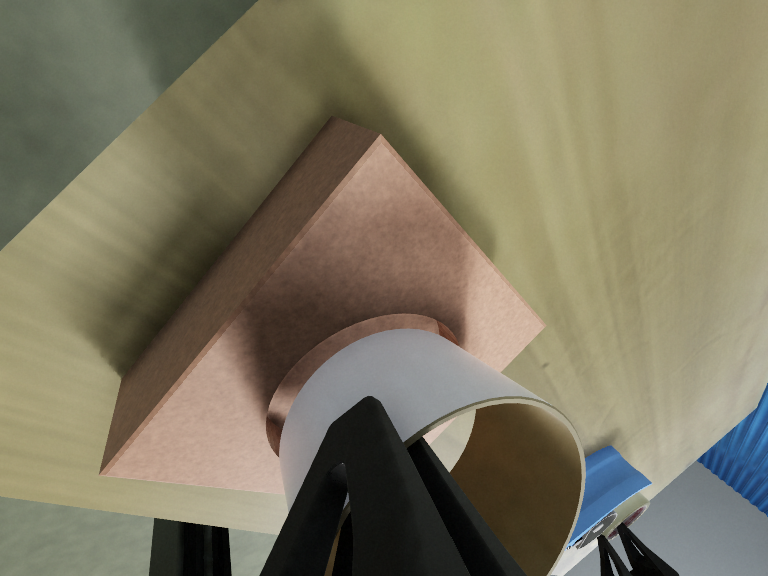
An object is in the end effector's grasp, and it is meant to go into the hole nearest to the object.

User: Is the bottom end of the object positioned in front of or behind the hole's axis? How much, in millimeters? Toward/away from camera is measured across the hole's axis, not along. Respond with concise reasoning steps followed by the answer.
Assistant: Leading end at (391, 431), hole at (374, 400)
Gap along the axis ≈ 12.7 mm
Pushed straight in, it lands at (377, 405)
Its miss has a component of 6.0 px away from the viewer
Scale that way ≈ 1.54 px/mm
Offset = 6.0 / 1.54 = 3.9 mm
Answer: 3.9 mm behind

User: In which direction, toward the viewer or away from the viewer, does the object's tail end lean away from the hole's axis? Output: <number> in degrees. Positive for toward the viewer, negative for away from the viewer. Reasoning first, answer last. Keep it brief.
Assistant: Leading end at (391, 431)
10 mm back along its center line: (402, 448)
If it were straight, that would be at (403, 454)
The difference has a component of 4.2 px toward the viewer
At about 1.47 px/mm, that's 4.2 / 1.47 = 2.9 mm
Its tail end leans asin(2.9 / 10) = 17° that way, so its leading end points away from the viewer
Answer: 17

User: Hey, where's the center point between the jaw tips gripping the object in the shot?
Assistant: (369, 419)

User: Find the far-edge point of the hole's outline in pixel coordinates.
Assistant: (399, 447)

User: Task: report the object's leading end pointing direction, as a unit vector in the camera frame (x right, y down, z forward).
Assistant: [-0.39, -0.22, 0.89]
